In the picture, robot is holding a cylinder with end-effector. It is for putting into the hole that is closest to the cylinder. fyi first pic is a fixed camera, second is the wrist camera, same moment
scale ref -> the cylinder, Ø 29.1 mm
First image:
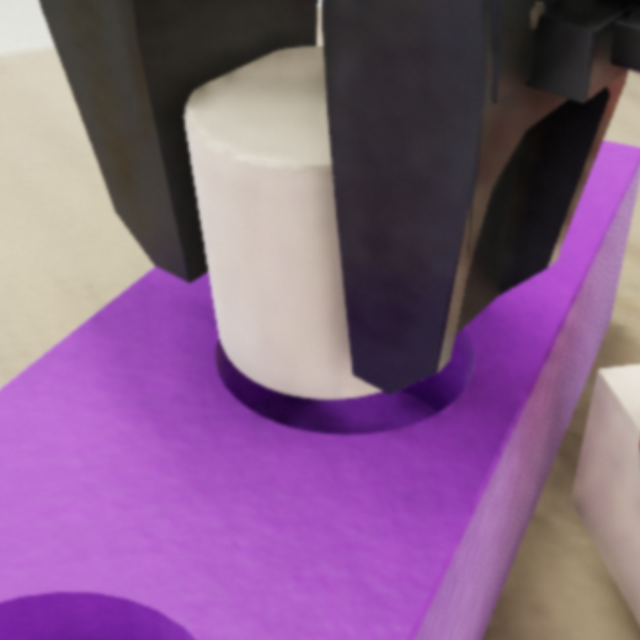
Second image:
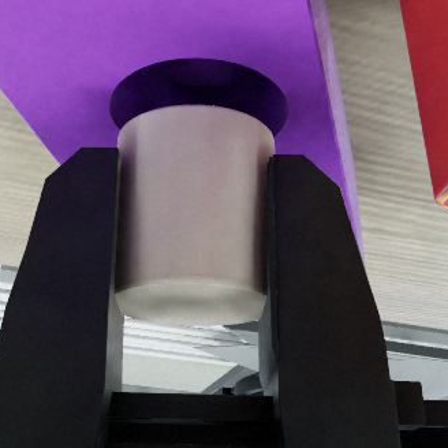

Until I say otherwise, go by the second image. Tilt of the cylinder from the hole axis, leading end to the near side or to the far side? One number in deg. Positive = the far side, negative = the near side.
-5
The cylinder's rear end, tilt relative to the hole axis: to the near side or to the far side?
far side
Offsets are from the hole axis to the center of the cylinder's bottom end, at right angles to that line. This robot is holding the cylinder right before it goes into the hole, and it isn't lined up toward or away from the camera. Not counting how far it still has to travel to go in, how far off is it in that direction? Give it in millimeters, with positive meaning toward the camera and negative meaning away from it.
-1.9 mm
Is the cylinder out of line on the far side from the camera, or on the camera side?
On the far side from the camera, 1.9 mm.
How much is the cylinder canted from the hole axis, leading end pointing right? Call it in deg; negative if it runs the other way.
-1
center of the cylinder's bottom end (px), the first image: (336, 323)
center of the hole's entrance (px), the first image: (347, 349)
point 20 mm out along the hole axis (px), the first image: (349, 212)
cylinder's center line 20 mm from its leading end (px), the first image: (328, 185)
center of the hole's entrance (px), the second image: (198, 112)
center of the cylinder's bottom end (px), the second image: (196, 140)
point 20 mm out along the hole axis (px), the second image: (195, 209)
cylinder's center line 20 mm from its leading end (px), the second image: (193, 244)
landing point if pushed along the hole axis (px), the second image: (196, 118)
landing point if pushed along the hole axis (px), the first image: (335, 354)
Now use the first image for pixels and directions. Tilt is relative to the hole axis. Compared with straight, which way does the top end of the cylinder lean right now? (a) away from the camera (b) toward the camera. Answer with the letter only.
b
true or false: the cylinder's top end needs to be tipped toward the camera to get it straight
false
